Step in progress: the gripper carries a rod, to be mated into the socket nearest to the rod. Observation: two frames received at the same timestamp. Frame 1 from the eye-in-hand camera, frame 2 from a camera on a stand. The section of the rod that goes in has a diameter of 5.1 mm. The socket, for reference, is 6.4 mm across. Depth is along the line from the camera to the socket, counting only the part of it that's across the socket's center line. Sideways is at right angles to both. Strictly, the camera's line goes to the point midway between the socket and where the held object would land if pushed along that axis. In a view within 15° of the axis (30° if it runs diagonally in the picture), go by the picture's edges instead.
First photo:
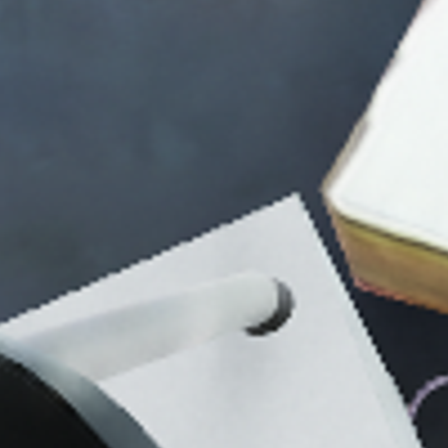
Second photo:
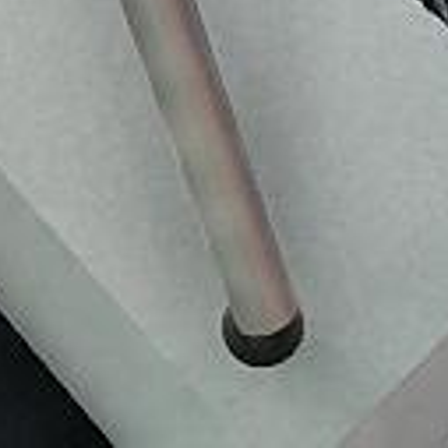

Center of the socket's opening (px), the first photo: (262, 306)
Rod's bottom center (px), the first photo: (252, 297)
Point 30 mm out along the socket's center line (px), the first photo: (171, 141)
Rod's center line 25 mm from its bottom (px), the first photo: (210, 312)
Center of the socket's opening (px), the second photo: (263, 326)
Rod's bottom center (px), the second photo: (268, 313)
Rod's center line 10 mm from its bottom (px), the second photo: (230, 208)
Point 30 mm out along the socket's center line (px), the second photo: (273, 148)
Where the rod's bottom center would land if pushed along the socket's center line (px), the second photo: (267, 323)
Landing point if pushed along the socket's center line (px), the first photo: (258, 307)
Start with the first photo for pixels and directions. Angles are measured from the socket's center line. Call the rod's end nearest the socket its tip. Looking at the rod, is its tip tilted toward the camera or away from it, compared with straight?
away
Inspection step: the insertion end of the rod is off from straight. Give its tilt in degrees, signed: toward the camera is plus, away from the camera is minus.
-33°
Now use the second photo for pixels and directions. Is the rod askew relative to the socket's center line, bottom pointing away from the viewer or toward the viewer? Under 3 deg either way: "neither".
Toward
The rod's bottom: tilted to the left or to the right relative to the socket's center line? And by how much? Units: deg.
19 deg right
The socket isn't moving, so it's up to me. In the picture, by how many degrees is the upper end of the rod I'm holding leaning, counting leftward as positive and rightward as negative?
19°
